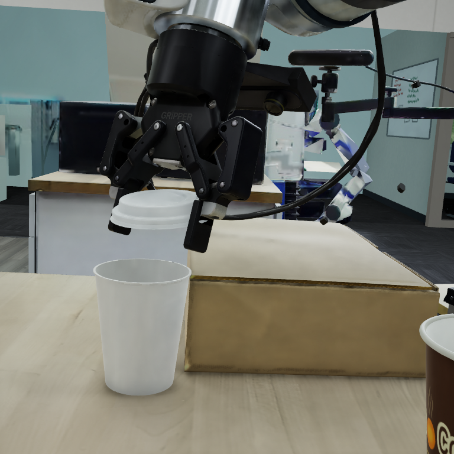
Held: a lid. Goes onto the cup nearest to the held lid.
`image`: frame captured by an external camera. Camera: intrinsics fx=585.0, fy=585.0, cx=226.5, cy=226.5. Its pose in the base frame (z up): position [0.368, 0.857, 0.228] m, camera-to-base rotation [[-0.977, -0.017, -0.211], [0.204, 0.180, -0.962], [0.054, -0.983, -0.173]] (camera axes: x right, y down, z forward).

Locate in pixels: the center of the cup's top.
[142, 269]
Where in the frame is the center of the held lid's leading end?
[161, 216]
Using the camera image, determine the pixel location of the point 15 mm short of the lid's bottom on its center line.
[161, 198]
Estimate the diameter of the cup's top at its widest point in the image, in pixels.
99 px
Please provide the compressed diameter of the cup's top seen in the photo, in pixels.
25 px
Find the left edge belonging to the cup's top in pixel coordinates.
[93, 268]
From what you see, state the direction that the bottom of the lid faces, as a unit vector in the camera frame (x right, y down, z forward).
[0.01, 0.96, 0.26]
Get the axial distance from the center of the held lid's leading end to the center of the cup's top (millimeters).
39 mm
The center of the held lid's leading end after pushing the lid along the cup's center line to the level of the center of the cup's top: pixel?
[160, 262]
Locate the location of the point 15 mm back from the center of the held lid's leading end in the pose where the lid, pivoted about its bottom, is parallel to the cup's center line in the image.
[162, 197]
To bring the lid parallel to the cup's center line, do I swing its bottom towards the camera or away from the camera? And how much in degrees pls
Towards, 4.8°
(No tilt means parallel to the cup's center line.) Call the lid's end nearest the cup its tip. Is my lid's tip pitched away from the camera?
Yes.
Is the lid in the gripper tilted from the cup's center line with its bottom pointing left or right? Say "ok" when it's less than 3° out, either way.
Right
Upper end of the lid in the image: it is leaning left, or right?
left
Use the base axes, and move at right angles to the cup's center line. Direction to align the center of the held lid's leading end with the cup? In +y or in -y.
+y
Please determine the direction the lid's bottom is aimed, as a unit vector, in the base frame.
[-0.08, -0.08, -0.99]
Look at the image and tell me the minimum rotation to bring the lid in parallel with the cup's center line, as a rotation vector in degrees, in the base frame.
[4, -5, 0]
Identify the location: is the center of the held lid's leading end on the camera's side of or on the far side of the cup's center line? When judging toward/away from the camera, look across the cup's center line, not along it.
Far side
